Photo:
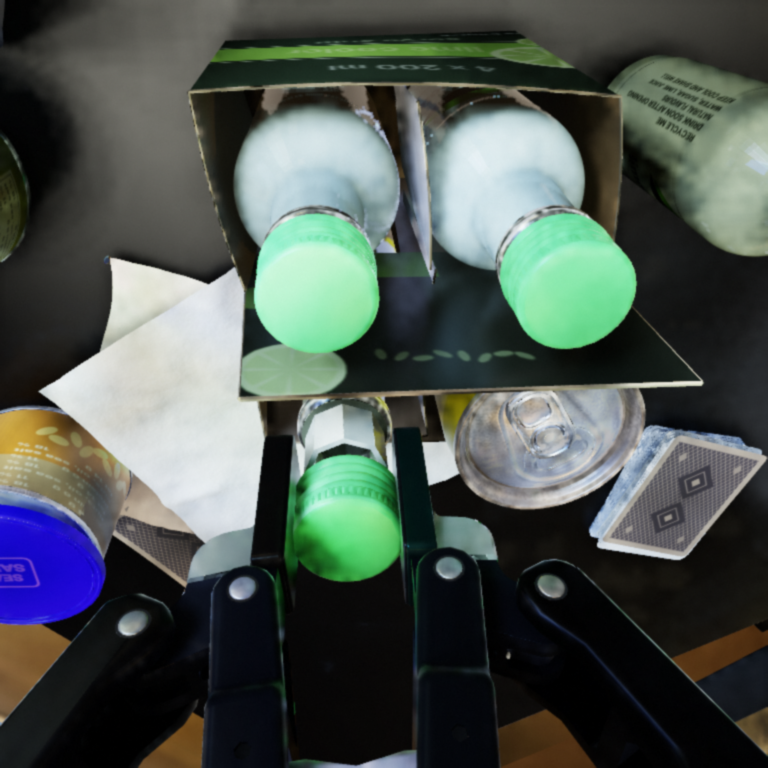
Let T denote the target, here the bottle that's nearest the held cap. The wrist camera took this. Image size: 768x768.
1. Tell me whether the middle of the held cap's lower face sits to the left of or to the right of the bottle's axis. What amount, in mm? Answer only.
0 mm

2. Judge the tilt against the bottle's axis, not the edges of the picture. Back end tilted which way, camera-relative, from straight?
Toward the camera.

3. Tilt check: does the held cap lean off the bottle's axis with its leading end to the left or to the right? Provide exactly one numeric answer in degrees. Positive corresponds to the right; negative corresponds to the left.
1

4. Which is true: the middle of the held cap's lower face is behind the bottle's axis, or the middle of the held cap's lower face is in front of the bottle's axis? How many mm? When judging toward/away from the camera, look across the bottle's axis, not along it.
4 mm behind
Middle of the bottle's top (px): (346, 470)
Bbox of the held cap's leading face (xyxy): [294, 451, 399, 534]
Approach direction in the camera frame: [-0.07, -0.56, 0.83]
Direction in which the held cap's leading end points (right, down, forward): [-0.06, -0.48, 0.88]
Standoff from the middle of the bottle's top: 4 mm
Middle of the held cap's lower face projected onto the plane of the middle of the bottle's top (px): (347, 482)
